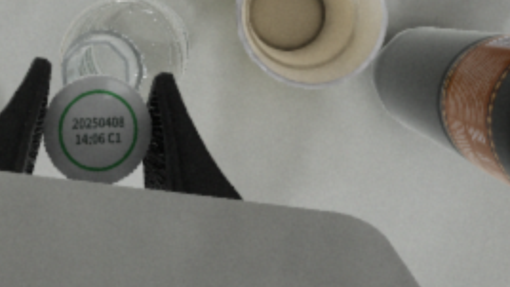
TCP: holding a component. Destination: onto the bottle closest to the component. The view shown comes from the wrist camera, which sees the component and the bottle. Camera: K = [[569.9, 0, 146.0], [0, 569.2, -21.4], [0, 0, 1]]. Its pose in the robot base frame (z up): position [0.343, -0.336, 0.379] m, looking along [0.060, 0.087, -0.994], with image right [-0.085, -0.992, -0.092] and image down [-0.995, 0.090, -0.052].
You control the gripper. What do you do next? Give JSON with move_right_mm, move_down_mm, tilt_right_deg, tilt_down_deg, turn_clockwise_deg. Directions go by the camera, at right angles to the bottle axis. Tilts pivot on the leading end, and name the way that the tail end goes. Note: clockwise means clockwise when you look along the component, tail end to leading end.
{"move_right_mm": -5.7, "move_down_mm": -12.1, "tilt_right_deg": -13, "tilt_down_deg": 7, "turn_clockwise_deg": 0}
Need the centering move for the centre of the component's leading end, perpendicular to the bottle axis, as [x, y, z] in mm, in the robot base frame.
[12.5, 4.6, 0.0]
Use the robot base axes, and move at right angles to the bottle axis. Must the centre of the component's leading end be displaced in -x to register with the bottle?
No
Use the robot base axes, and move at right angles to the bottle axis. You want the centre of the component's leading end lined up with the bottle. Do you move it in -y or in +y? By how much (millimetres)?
+y, 4.6 mm
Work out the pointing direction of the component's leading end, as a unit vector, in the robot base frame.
[-0.10, 0.23, -0.97]
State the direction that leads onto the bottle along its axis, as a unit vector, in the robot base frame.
[0.00, 0.00, -1.00]
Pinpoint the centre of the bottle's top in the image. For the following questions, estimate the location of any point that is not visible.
[95, 74]
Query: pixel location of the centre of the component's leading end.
[95, 125]
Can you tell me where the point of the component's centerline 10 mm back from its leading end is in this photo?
[97, 128]
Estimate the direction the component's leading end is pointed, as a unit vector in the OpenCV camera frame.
[-0.13, 0.17, 0.98]
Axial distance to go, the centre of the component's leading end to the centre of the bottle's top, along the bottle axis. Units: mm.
Can't tell exactly from nearly end-on: probably 14 to 36 mm. A look from the side would help.
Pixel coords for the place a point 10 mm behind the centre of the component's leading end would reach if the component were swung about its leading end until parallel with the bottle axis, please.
[89, 133]
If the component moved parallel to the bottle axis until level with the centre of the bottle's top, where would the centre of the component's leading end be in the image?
[111, 108]
